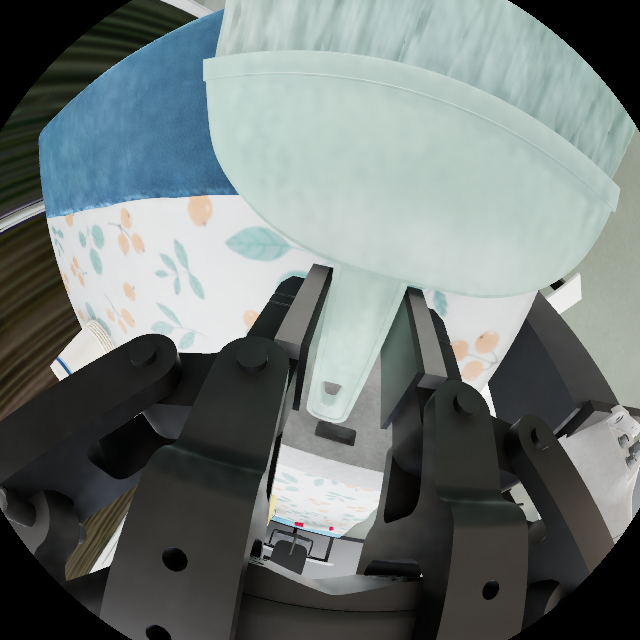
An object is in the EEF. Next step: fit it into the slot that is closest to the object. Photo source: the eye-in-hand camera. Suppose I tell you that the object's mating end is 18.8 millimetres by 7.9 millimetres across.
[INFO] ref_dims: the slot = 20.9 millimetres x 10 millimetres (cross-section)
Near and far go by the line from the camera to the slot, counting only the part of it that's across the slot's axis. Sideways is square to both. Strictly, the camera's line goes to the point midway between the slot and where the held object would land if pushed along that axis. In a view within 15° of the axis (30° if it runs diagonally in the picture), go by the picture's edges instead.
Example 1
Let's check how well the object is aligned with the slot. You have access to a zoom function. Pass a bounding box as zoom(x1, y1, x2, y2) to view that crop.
zoom(190, 310, 400, 520)
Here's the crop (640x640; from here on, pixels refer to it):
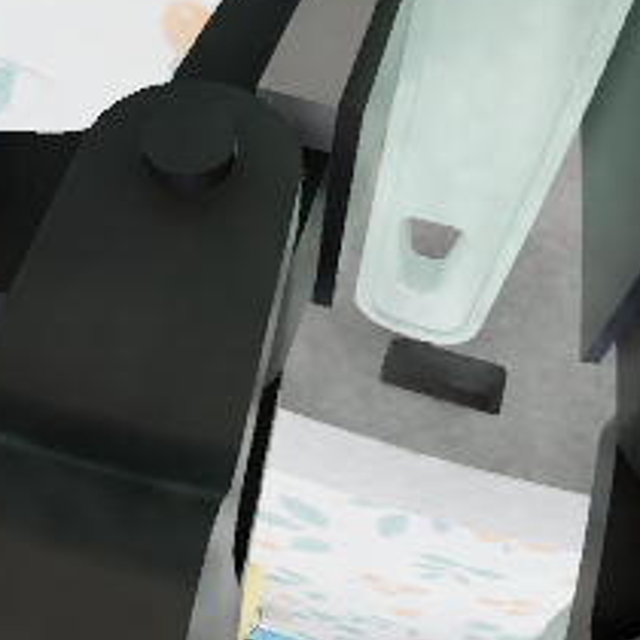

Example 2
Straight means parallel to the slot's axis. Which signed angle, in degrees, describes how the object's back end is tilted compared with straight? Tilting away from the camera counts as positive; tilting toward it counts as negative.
-2.9°
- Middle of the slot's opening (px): (445, 374)
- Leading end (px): (414, 315)
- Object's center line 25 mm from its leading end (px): (451, 222)
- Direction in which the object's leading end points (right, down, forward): [-0.17, 0.76, 0.63]
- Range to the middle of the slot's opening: 13.5 cm
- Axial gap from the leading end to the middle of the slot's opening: 15 mm
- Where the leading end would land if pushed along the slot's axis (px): (397, 362)
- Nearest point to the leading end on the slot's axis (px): (466, 329)
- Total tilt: 3.3°
